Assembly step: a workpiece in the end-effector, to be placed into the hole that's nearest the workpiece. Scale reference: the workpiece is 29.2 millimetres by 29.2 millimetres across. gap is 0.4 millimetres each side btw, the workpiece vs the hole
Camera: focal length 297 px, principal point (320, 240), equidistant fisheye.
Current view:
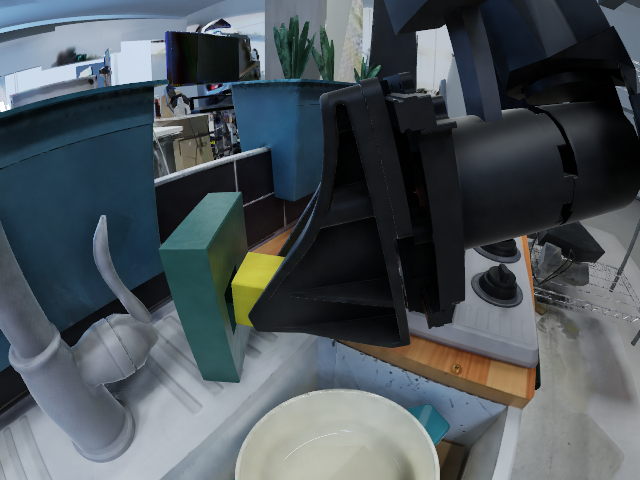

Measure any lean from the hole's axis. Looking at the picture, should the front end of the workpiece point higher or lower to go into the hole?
lower

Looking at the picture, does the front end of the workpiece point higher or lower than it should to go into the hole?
higher

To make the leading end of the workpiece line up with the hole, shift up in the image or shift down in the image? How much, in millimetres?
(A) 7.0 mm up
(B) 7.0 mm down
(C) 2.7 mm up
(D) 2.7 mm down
B

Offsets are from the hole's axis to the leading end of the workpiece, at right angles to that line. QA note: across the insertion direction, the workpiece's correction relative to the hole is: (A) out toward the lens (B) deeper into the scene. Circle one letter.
B

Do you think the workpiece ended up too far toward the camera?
Yes

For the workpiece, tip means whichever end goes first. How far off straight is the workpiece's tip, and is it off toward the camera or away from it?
3°, away from the camera

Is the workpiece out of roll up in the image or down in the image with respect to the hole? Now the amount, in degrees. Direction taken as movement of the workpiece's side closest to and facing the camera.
Down, 3 degrees
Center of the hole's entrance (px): (234, 299)
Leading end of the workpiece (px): (241, 287)
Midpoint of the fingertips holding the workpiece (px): (259, 304)
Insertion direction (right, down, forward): [-1.00, 0.01, -0.04]
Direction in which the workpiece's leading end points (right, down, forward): [-0.99, -0.13, 0.03]
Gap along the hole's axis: 6.1 mm
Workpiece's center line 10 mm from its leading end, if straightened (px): (259, 287)
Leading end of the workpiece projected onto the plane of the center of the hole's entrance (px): (230, 287)
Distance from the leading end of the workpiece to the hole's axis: 10.2 mm
